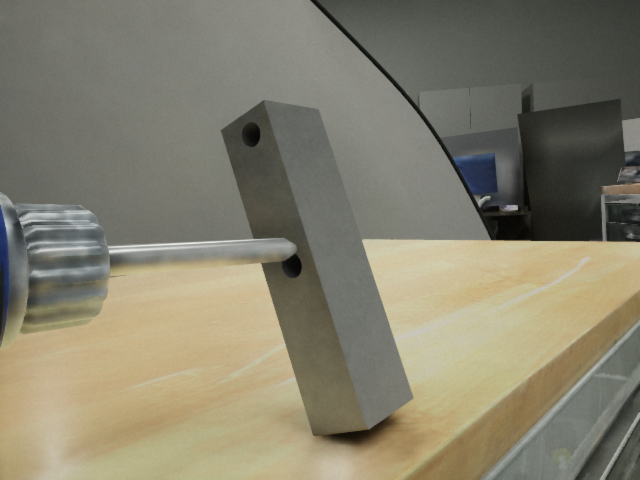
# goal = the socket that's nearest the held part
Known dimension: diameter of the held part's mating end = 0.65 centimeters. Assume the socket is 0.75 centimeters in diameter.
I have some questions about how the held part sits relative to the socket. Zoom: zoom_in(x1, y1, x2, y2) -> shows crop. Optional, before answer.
zoom_in(170, 150, 330, 310)
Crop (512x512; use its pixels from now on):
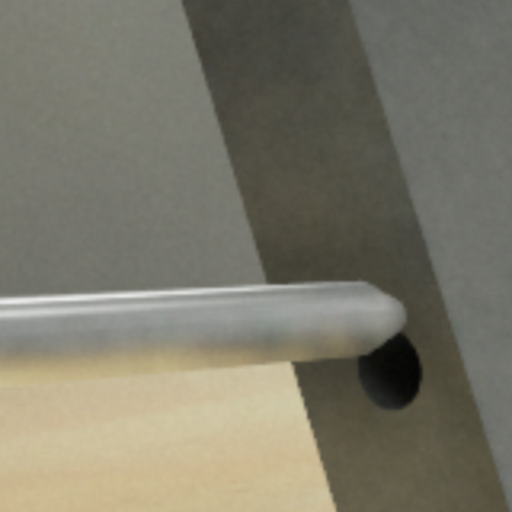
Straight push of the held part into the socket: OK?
No. Tilt the held part's tail end 4 deg down in the image and 5 deg toward the camera, pivoting on its leading end. Shift the held part 4.6 mm down in the image and 4.5 mm away from the camera. Then guide it straight in.
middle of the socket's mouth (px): (389, 369)
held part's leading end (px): (393, 316)
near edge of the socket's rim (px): (420, 364)
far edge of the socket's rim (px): (358, 374)
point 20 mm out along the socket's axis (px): (228, 401)
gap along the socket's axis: 3.3 mm
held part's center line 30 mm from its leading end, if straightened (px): (128, 358)
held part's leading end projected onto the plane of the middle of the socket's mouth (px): (417, 312)
